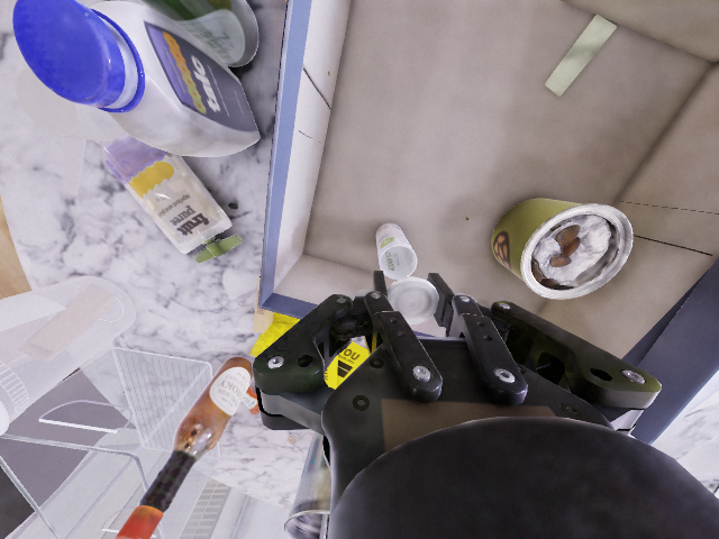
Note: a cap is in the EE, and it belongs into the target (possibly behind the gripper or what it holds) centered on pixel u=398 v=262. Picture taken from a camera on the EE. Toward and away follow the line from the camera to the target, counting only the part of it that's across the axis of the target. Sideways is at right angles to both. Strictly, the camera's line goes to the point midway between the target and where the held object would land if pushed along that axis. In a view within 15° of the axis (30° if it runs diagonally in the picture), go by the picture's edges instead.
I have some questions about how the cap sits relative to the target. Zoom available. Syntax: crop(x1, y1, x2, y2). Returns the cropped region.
crop(350, 230, 470, 350)
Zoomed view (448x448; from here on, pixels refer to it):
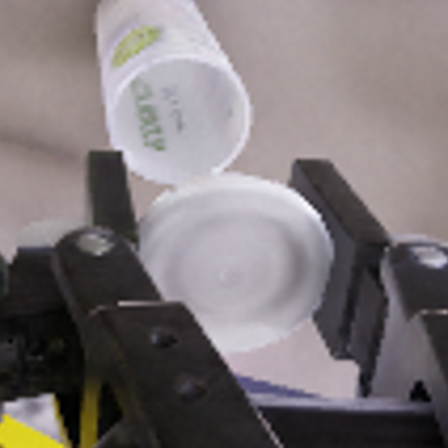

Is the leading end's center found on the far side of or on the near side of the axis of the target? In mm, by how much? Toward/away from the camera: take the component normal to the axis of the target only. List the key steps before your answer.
Leading end at (216, 239), target at (178, 121)
Gap along the axis ≈ 34.5 mm
Pushed straight in, it lands at (190, 160)
Its miss has a component of 40.6 px to the far side
Scale that way ≈ 4.29 px/mm
Offset = 40.6 / 4.29 = 9.5 mm
Answer: far side, 9.5 mm
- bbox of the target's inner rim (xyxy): [112, 58, 245, 180]
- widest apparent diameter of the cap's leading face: 157 px
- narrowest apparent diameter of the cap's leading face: 126 px
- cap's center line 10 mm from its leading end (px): (227, 272)
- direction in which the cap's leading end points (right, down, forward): [0.02, -0.46, 0.89]
